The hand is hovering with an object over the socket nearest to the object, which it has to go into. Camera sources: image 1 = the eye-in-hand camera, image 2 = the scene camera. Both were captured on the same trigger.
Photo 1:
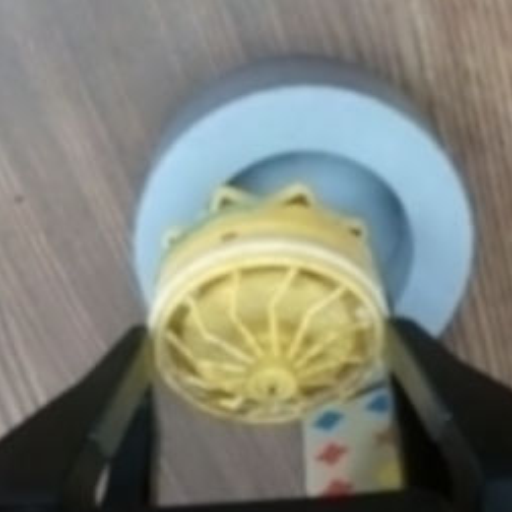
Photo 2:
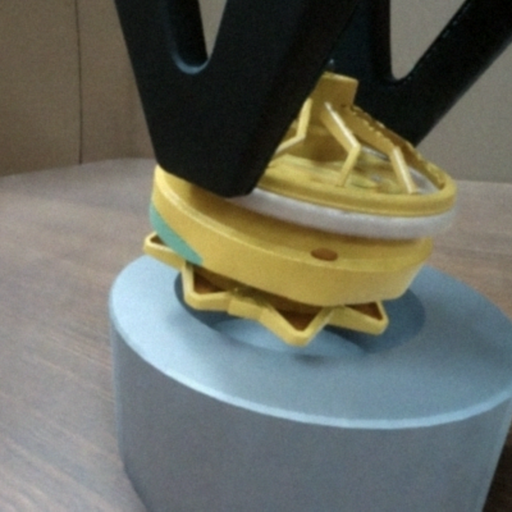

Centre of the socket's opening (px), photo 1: [305, 255]
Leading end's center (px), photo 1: [266, 269]
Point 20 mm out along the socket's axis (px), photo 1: [309, 293]
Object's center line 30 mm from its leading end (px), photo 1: [271, 364]
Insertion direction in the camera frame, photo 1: [-0.05, -0.46, 0.89]
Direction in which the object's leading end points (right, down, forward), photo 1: [-0.07, -0.67, 0.74]
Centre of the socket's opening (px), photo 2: [288, 286]
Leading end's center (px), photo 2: [262, 258]
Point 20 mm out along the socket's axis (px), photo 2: [296, 200]
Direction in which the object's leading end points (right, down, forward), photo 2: [-0.15, 0.86, 0.49]
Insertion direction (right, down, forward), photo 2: [0.02, 0.95, 0.31]
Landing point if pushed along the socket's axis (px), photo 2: [260, 297]
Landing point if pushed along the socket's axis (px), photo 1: [265, 253]
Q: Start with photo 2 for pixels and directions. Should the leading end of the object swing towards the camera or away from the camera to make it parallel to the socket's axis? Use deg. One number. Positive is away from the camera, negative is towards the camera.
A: -8
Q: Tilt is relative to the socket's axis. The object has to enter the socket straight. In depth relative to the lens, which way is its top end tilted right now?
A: Toward the lens
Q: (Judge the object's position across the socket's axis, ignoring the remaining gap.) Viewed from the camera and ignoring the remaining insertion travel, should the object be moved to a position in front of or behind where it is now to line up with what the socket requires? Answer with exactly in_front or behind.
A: behind
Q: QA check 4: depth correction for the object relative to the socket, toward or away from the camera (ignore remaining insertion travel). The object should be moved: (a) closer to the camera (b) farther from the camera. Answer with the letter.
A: b
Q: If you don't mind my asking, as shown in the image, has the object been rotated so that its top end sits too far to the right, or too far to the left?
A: Its top end sits 13° too far to the right.
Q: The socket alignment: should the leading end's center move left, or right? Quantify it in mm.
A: Right, 6 mm
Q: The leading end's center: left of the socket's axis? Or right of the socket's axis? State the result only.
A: Left
